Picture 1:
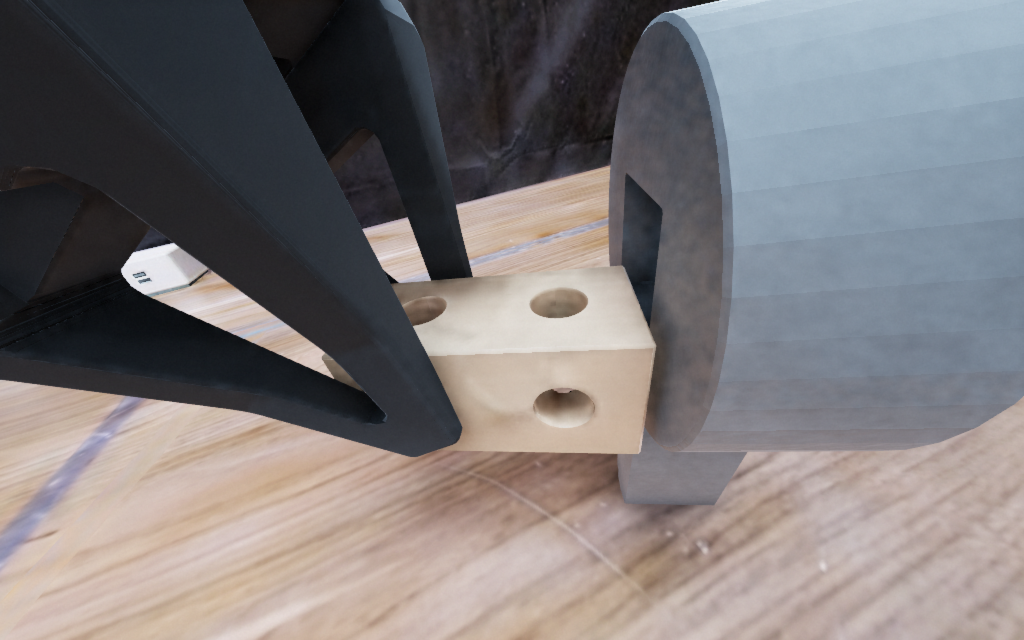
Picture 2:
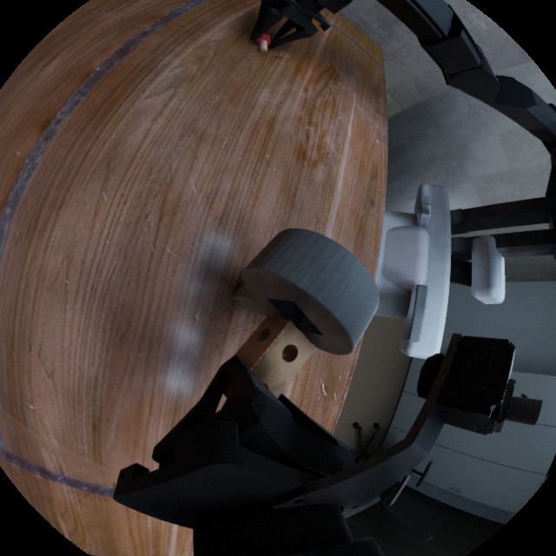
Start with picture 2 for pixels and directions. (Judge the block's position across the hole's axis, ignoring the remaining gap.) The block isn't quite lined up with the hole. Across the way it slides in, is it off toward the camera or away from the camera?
away
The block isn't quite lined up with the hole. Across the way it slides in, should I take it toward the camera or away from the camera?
toward
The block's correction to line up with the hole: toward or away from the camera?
Toward
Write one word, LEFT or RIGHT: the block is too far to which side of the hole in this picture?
RIGHT
